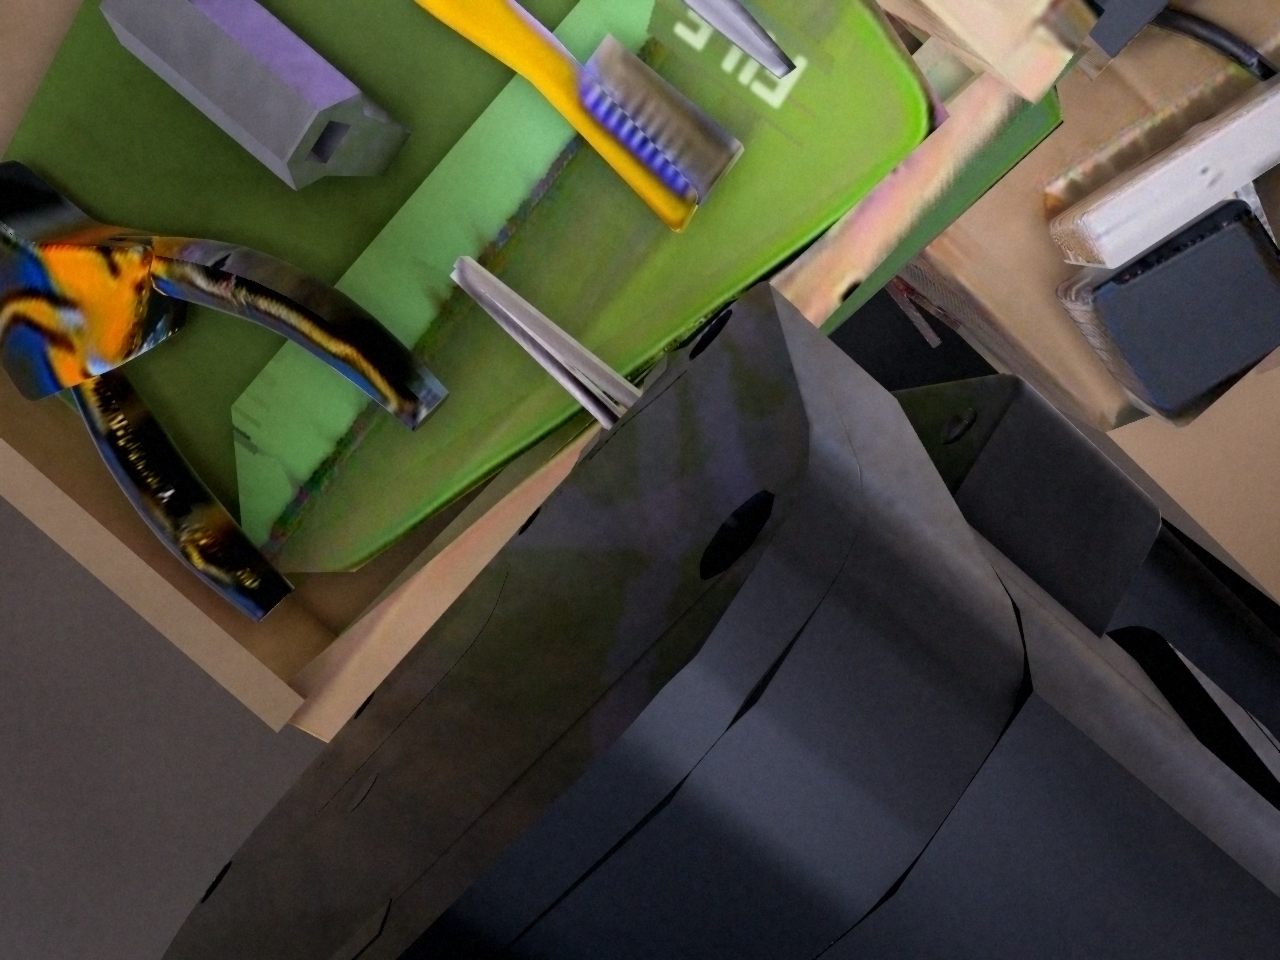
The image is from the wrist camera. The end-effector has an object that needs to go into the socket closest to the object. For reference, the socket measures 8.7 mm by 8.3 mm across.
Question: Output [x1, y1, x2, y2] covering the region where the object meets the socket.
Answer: [200, 0, 720, 520]
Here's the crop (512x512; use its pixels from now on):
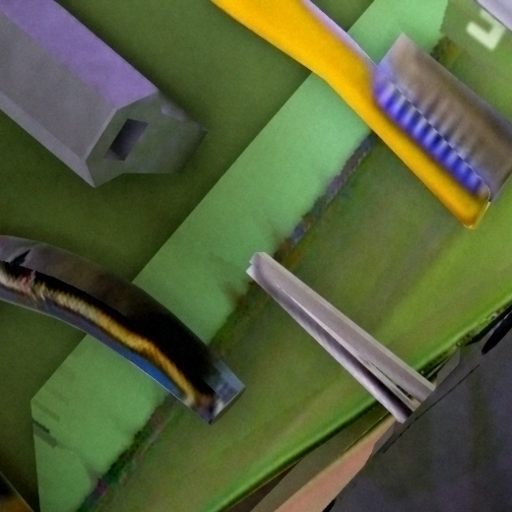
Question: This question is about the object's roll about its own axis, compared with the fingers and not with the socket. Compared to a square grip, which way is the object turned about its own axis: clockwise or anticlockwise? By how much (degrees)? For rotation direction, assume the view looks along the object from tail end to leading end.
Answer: Clockwise, 5 degrees
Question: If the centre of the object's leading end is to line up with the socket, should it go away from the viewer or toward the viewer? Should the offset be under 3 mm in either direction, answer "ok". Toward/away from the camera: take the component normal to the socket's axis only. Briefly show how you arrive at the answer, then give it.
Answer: Leading end at x=254, y=260, socket at x=126, y=140
Gap along the axis ≈ 34.4 mm
Pushed straight in, it lands at x=102, y=131
Its miss has a component of 24.0 px toward the viewer
Scale that way ≈ 2.49 px/mm
Offset = 24.0 / 2.49 = 9.6 mm
Answer: Away
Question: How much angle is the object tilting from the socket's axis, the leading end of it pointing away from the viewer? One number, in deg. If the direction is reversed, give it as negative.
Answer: -1
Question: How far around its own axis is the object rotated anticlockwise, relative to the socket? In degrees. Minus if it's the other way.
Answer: -4
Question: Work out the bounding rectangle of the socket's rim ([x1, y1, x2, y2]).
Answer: [102, 118, 148, 161]
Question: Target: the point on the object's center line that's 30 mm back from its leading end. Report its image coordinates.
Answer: x=384, y=372
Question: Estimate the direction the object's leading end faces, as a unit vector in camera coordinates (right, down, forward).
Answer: [-0.76, -0.65, -0.05]
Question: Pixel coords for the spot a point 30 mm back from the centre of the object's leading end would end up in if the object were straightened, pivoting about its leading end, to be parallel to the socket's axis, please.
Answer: x=385, y=371
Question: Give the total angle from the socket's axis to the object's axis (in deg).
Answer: 1 degree
